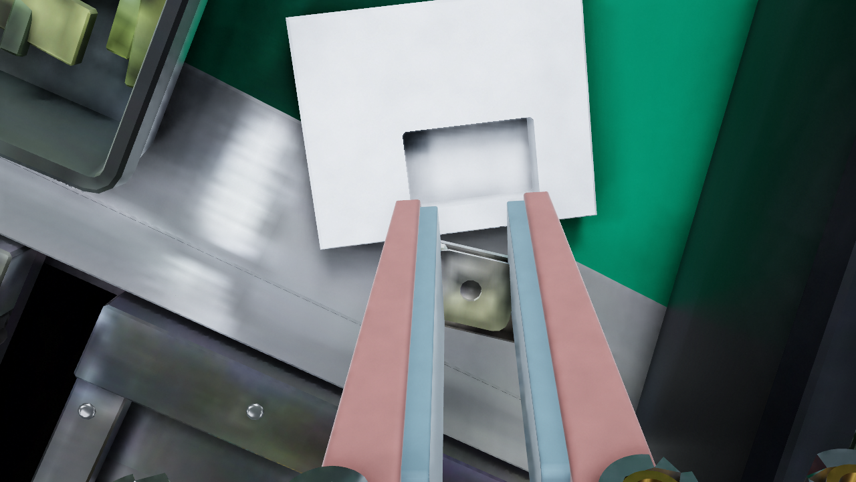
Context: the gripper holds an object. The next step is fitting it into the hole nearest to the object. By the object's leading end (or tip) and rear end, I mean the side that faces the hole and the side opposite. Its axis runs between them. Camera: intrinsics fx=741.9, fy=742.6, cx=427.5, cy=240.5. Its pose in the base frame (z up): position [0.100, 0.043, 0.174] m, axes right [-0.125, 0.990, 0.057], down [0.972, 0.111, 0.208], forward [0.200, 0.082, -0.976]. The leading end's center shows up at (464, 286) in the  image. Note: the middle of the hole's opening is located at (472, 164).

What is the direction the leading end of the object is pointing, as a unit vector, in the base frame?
[0.10, 0.13, -0.99]

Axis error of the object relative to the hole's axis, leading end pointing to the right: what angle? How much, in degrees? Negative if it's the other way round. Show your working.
Leading end at (464, 286)
10 mm back along its center line: (463, 294)
If it were straight, that would be at (469, 300)
The difference has a component of 6.4 px to the left
At about 5.52 px/mm, that's 6.4 / 5.52 = 1.2 mm
Its rear end leans asin(1.2 / 10) = 7° that way, so its leading end points to the right
So: 7

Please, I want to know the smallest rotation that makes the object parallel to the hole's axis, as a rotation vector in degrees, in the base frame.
[-8, 6, 0]

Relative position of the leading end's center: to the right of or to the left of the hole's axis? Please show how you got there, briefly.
Leading end at (464, 286), hole at (472, 164)
Gap along the axis ≈ 23.4 mm
Pushed straight in, it lands at (453, 258)
Its miss has a component of 18.0 px to the left
Scale that way ≈ 4.5 px/mm
Offset = 18.0 / 4.5 = 4.0 mm
So: Left

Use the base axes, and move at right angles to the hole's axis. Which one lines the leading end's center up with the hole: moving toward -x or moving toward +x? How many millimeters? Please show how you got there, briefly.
Move to the right ≈ 4.0 mm, along [-0.13, 0.99, 0.00]
Move toward the bottom of the picture ≈ -21.0 mm, along [0.99, 0.13, 0.00]
x: 4.0 × -0.13 + -21.0 × 0.99 = -21.3 mm
So: -x, 21.3 mm

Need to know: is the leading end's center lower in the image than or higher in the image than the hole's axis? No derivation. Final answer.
Lower

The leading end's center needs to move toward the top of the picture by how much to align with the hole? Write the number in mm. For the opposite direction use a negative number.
21.0

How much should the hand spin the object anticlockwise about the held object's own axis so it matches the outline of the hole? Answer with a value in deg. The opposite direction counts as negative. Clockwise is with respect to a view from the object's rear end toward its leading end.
19

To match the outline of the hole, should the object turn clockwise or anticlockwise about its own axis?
Anticlockwise

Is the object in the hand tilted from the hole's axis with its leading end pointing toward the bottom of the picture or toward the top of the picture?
Down

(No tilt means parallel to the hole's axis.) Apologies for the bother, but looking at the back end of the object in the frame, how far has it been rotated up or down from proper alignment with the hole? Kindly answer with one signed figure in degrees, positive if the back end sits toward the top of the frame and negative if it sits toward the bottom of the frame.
+7°

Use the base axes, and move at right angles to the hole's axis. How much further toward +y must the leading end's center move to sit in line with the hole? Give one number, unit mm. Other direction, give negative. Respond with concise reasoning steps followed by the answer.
Move to the right ≈ 4.0 mm, along [-0.13, 0.99, 0.00]
Move toward the bottom of the picture ≈ -21.0 mm, along [0.99, 0.13, 0.00]
y: 4.0 × 0.99 + -21.0 × 0.13 = 1.2 mm
So: 1.2

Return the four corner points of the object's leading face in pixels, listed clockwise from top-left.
(405, 231), (540, 263), (522, 339), (388, 308)

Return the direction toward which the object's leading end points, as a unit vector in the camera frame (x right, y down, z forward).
[0.06, -0.09, 0.99]

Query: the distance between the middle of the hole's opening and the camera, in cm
16.3 cm
